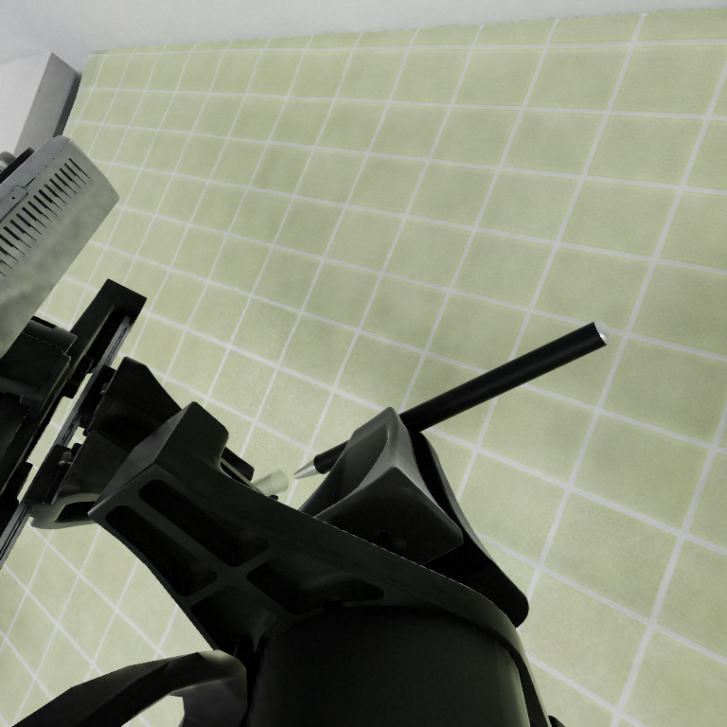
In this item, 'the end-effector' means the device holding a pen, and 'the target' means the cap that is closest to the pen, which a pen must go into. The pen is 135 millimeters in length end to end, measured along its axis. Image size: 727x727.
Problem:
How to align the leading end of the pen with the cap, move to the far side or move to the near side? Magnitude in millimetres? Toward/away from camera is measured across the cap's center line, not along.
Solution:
8 mm to the near side
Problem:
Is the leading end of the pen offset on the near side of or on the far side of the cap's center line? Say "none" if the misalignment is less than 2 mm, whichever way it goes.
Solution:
far side
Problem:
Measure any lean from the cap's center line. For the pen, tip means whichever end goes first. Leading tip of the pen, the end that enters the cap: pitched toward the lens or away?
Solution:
Toward the lens
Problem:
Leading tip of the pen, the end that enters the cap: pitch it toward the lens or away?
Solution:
Away
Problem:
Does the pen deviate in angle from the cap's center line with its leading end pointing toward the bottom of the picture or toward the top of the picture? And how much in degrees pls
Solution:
0.2 degrees down
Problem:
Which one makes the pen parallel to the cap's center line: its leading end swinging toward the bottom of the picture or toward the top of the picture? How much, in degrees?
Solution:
0.2 degrees up
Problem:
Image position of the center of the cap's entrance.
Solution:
[279, 481]
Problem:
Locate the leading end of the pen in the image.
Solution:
[296, 476]
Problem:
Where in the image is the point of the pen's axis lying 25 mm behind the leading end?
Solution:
[337, 456]
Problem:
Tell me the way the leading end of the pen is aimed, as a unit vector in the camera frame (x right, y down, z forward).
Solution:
[-0.74, 0.43, 0.52]
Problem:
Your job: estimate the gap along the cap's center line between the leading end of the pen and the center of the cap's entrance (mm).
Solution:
1
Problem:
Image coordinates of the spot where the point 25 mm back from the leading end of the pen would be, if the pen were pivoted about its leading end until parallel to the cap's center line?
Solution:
[334, 458]
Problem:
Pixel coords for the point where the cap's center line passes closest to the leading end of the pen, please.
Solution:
[281, 480]
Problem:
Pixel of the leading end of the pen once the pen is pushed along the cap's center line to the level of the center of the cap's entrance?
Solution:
[293, 477]
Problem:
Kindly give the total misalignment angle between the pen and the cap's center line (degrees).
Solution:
4.9
